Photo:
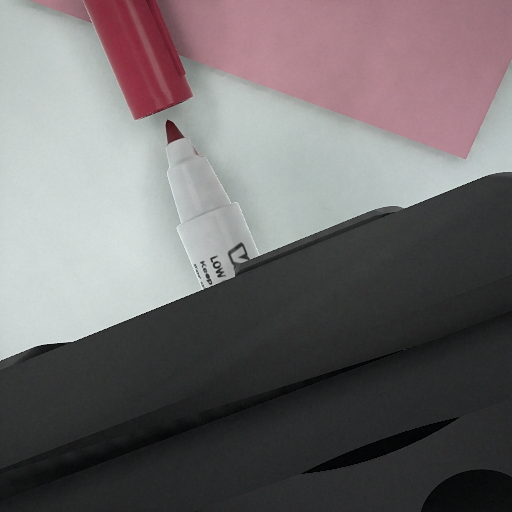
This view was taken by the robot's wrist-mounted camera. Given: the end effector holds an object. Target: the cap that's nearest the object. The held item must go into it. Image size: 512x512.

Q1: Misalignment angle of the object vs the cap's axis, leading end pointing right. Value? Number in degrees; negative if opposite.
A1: 1

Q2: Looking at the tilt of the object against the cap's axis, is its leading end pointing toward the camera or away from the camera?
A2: away

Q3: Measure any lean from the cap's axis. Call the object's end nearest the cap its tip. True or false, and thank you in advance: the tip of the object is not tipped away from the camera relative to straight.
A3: False

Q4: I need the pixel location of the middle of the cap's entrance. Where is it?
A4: [164, 109]

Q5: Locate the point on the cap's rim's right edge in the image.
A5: [191, 98]

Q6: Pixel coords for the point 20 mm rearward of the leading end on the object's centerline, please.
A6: [198, 195]

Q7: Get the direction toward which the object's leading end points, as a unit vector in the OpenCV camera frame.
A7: [-0.38, -0.92, -0.05]

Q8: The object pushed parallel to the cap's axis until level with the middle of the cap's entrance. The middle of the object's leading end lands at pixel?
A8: [163, 109]

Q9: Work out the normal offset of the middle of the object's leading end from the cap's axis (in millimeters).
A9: 0
